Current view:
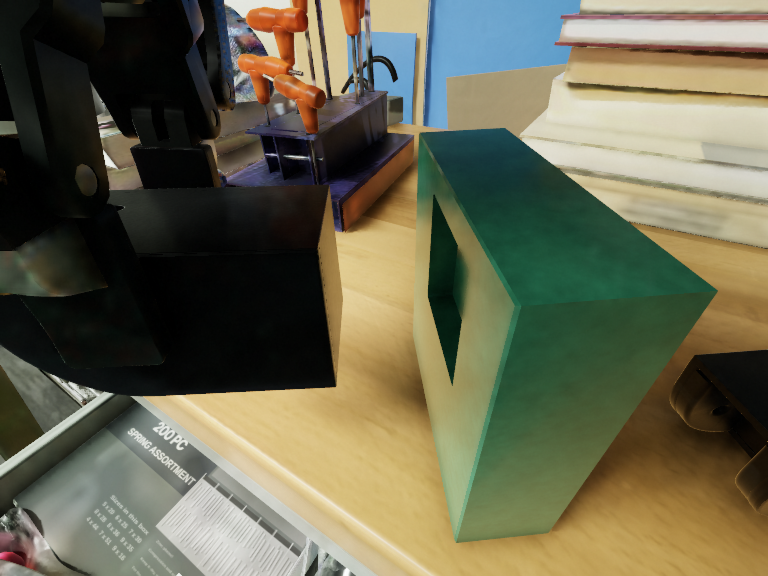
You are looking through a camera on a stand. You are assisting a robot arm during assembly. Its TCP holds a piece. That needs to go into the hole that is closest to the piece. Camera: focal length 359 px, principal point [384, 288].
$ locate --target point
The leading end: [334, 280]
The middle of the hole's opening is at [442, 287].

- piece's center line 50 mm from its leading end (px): [165, 290]
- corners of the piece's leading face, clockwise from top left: [330, 183], [343, 298], [338, 388], [316, 249]
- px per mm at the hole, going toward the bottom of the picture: 3.0
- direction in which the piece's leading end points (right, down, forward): [1.00, -0.06, 0.03]

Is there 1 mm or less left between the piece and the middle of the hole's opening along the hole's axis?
no
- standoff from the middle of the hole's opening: 34 mm
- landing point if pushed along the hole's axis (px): [447, 272]

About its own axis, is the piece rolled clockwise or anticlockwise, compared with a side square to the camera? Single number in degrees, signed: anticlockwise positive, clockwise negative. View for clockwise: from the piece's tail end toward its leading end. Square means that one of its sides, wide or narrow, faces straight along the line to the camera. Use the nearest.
-32.6

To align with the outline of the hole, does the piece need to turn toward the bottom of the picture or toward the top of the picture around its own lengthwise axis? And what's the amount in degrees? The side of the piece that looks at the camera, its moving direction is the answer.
down, 4.0 deg

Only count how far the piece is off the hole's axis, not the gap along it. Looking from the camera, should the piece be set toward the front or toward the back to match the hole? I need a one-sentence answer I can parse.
It should be set toward the back.

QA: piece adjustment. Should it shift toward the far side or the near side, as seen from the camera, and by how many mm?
Far side, 8 mm

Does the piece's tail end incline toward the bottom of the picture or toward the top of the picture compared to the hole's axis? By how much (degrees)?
up, 0.9 deg

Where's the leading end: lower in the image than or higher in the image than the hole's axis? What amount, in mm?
higher, 4 mm
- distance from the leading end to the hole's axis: 9 mm
